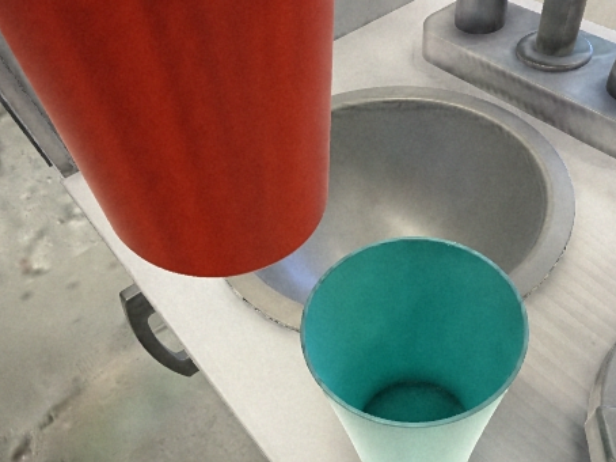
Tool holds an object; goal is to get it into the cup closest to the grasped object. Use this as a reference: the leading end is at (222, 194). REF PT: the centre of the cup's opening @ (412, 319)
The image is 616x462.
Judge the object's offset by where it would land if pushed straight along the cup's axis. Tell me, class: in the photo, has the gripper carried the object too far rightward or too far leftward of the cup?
It has carried it too far leftward.

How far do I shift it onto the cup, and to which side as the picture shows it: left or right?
29.2 mm to the right

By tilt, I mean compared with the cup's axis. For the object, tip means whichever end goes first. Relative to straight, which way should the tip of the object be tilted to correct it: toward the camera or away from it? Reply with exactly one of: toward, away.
toward

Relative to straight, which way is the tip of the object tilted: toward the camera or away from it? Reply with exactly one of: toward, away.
away

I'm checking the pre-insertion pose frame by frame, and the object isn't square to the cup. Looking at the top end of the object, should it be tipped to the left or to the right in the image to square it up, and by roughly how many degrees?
To the left, about 8.8°

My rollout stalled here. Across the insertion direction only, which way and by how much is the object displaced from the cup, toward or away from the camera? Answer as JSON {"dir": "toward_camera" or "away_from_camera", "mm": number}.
{"dir": "away_from_camera", "mm": 9.2}
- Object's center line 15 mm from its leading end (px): (203, 115)
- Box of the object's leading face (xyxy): [110, 123, 327, 282]
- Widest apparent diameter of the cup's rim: 219 px
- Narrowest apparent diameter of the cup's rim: 182 px
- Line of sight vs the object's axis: 44.3 degrees
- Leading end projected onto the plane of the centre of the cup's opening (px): (273, 315)
